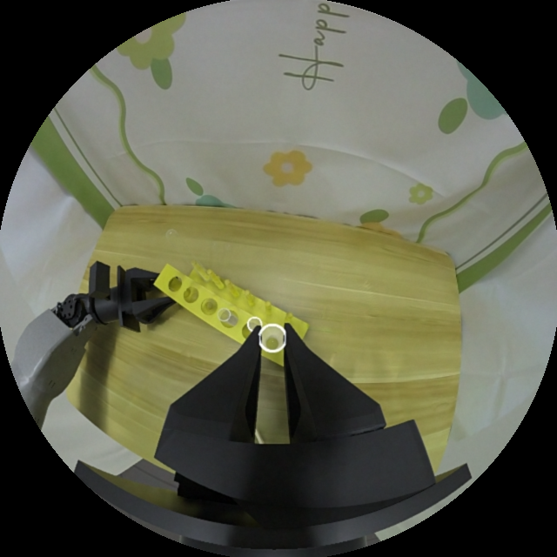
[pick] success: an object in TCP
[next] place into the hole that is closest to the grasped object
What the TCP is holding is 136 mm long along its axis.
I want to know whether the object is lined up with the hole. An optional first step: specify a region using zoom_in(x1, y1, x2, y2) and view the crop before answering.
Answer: zoom_in(220, 290, 320, 390)
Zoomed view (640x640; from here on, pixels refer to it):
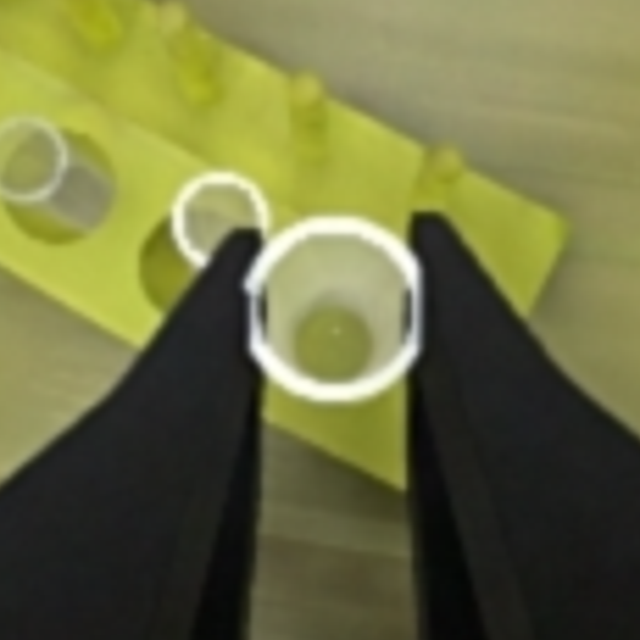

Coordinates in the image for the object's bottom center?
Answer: (332, 346)

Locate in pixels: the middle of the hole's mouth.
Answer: (345, 347)

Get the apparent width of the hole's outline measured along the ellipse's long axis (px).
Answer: 122 px

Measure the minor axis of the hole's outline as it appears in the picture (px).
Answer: 119 px

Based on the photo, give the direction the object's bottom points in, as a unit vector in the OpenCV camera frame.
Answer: [-0.03, 0.35, 0.94]

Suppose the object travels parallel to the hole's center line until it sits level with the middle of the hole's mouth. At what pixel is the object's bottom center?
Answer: (333, 346)

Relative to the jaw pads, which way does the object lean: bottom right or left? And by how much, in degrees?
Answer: 0°

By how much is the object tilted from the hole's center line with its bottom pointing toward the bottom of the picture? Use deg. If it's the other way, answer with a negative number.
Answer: 0
